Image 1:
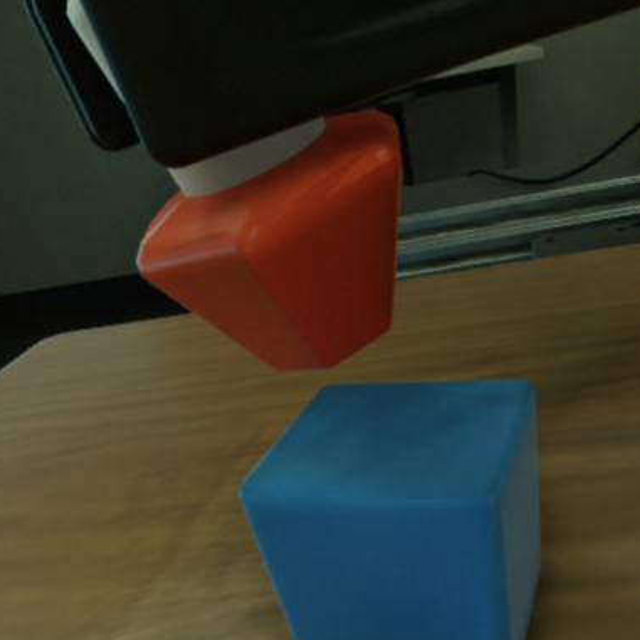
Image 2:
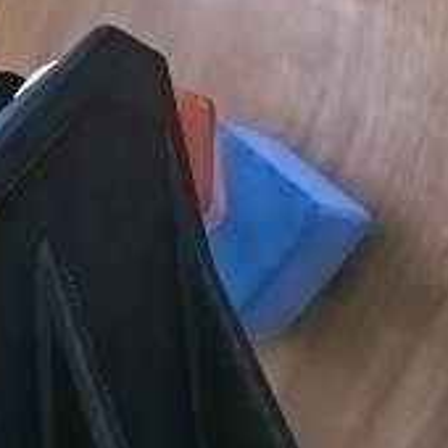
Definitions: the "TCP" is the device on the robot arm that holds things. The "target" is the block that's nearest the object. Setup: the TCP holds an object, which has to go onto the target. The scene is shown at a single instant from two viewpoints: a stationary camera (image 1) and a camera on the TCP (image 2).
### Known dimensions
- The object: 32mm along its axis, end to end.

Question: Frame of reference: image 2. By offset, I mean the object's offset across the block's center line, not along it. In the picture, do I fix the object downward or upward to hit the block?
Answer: Fix it downward in the picture.
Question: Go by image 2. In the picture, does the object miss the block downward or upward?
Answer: It misses upward in the picture.
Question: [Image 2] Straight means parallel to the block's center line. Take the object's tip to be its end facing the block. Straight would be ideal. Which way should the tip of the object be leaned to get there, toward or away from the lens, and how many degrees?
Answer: Away from the lens, 4.2°
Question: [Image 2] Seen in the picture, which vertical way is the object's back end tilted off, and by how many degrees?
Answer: Up, 12.0°
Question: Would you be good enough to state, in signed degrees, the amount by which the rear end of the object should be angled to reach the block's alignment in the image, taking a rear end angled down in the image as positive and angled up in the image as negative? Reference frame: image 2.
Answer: +12.0°
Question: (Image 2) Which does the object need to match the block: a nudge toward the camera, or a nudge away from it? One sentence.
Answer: It needs a nudge away from the camera.
